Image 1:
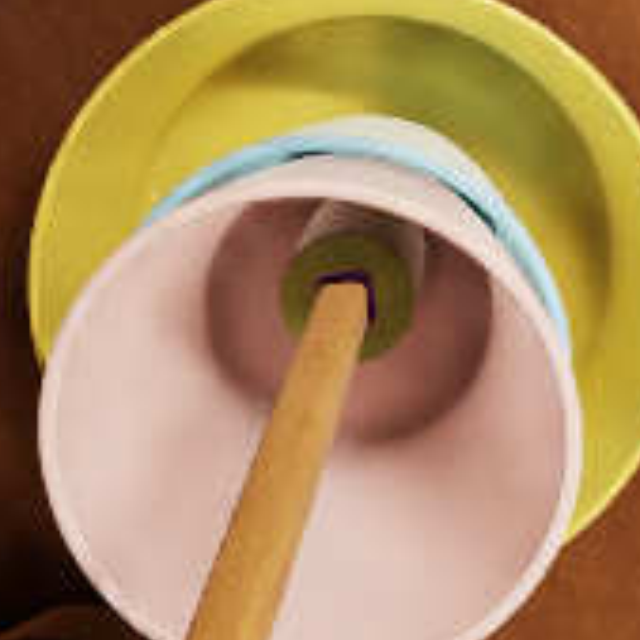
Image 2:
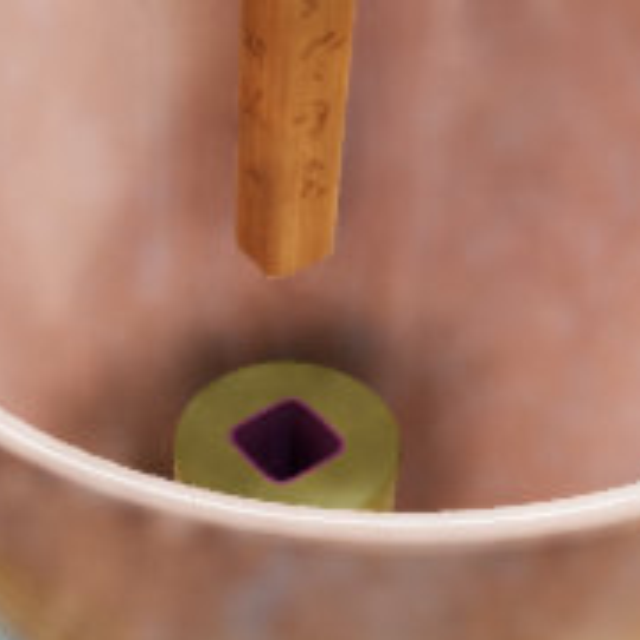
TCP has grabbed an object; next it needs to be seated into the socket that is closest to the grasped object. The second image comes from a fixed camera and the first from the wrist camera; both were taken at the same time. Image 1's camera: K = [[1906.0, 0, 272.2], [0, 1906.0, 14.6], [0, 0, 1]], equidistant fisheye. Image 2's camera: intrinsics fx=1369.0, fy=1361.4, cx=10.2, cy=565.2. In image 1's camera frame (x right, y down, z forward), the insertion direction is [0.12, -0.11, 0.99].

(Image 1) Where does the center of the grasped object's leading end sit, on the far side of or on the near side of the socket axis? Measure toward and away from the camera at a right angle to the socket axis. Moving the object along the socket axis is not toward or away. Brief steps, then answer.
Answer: Image 1: leading end at (344, 304), socket at (346, 300)
Image 2: leading end at (283, 249), socket at (286, 440)
Let g be the gap along the axis, d the offset away from image 1's camera, and s the offset to the right in image 1
s ≈ -0.2 mm
In image 1 it looks 0.8 mm out along the axis: 0.27 g + 0.96 d = 0.8
In image 2 it looks 17.0 mm out along the axis: 0.67 g - 0.72 d + 0.18 s = 17.0
Solving: g = 20.2 mm, d = -4.9 mm
Final answer: near side
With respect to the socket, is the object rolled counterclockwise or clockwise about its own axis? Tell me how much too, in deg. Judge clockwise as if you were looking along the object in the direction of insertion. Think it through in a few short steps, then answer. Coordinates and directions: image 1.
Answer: Across its leading end, its midline runs from (320, 305) to (367, 303)
Matched to the socket, that would run from (321, 307) to (367, 301)
So it's rolled about 5° clockwise
Final answer: 5 degrees clockwise
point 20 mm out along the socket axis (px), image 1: (335, 333)
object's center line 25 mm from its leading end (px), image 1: (328, 350)
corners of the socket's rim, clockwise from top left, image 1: (316, 277), (369, 271), (376, 322), (324, 328)
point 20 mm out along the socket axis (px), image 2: (295, 288)
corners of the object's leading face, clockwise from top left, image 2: (228, 242), (294, 214), (338, 257), (270, 286)
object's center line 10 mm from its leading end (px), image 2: (288, 157)
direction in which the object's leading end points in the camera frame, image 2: [0.12, 0.60, 0.79]
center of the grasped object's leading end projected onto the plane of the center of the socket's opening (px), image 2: (275, 405)
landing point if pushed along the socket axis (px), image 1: (355, 272)
